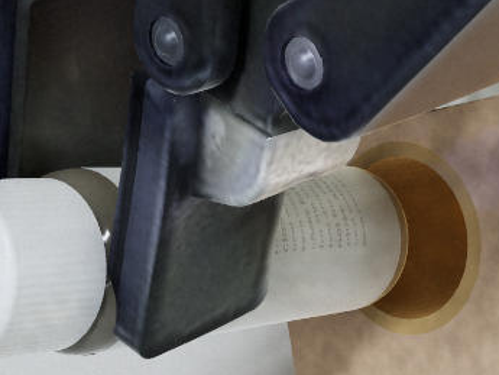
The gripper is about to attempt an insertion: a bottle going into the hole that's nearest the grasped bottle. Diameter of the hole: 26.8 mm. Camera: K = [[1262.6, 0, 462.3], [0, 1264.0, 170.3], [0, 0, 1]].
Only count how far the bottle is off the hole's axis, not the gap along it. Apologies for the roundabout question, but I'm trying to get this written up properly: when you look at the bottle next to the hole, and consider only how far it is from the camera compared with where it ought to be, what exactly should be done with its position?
Move it closer to the camera

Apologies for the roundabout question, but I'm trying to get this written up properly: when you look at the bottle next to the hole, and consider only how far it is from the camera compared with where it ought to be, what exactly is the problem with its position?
It's too far from the camera

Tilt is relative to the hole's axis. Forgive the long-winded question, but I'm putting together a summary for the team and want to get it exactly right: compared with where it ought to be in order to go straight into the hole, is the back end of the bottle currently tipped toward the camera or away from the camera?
Toward

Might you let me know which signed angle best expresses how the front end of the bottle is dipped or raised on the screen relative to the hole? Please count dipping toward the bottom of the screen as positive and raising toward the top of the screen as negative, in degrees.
+3°

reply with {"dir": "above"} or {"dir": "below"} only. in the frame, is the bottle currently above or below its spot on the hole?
{"dir": "above"}
